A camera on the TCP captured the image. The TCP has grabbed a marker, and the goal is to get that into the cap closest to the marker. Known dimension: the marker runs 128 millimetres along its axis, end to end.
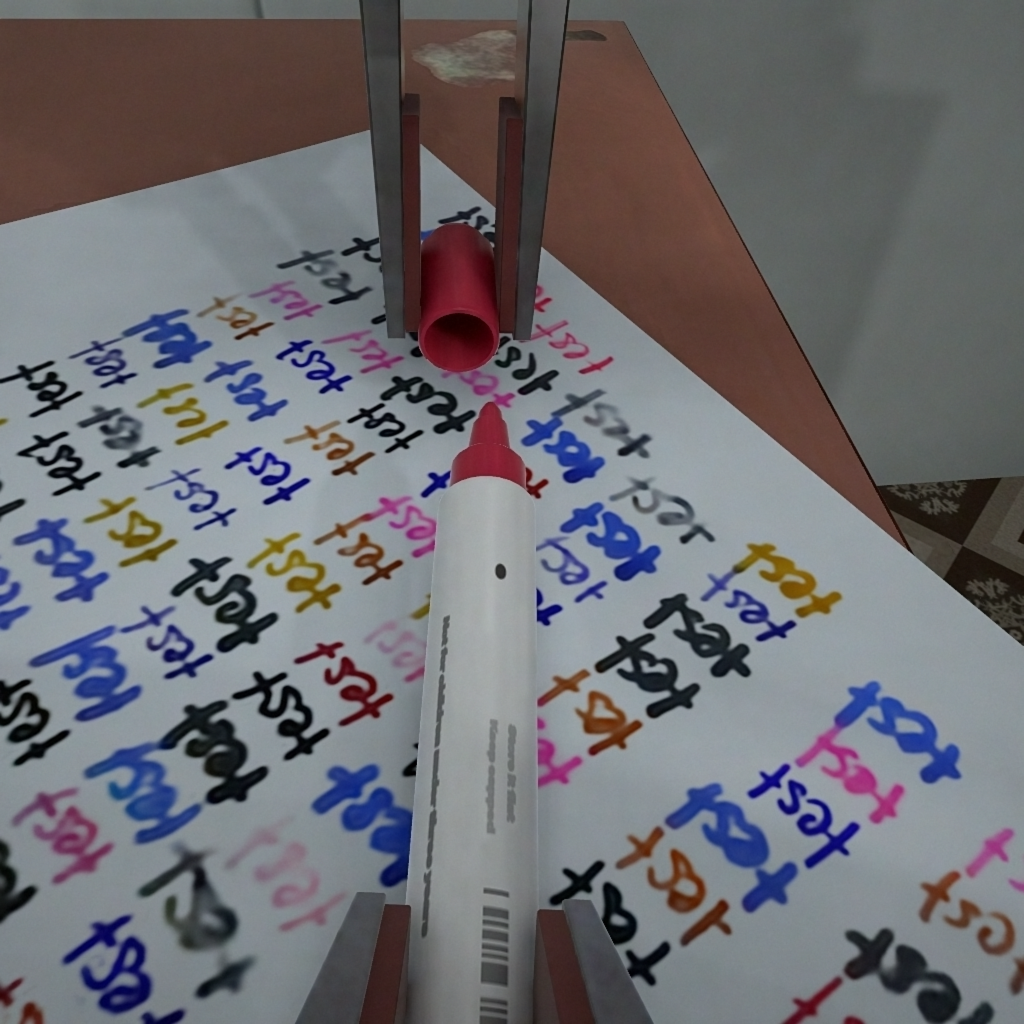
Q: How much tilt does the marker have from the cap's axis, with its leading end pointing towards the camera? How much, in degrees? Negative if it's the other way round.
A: 0.2
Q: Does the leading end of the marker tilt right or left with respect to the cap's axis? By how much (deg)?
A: 3.8° right
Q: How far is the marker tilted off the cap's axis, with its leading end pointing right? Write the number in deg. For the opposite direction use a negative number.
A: 3.8
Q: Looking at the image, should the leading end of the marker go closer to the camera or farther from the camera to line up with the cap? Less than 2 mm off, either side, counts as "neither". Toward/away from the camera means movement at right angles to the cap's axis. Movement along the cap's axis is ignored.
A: neither
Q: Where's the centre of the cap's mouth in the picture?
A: [459, 341]
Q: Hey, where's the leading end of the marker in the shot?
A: [490, 403]
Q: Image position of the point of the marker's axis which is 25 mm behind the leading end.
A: [487, 500]
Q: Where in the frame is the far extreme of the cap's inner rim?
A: [460, 369]
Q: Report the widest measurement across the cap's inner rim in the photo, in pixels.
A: 70
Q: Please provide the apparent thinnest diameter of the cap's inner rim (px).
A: 56
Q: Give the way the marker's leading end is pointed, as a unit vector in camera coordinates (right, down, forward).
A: [0.01, -0.74, 0.67]
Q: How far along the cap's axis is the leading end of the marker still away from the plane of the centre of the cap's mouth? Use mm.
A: 19 mm
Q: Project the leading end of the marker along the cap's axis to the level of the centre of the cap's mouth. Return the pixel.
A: [486, 339]
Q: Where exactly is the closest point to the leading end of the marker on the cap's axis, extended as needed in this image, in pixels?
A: [461, 405]
